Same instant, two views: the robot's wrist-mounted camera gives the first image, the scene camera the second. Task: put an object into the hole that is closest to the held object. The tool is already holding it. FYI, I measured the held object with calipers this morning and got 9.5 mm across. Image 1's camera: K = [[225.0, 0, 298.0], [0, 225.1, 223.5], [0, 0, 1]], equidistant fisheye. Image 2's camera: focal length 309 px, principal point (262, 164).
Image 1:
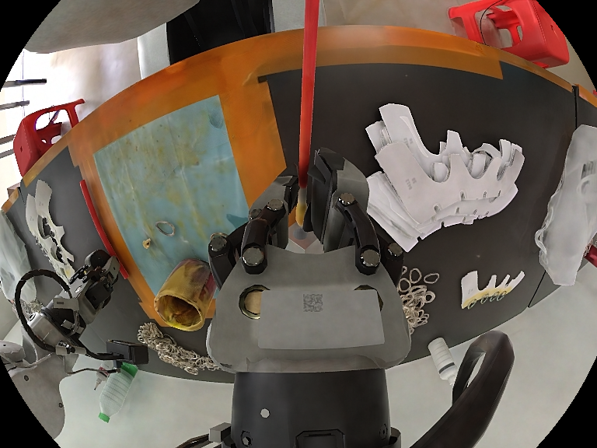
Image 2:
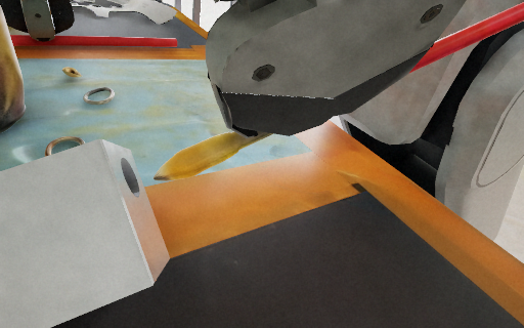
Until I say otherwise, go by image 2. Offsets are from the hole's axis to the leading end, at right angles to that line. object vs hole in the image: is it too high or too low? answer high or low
low

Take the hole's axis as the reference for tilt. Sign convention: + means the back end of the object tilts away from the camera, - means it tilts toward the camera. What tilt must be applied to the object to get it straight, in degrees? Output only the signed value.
+4

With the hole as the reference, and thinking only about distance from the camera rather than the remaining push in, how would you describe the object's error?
Further from the camera than the target

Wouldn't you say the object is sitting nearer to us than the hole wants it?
No

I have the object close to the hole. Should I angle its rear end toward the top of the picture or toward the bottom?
Bottom
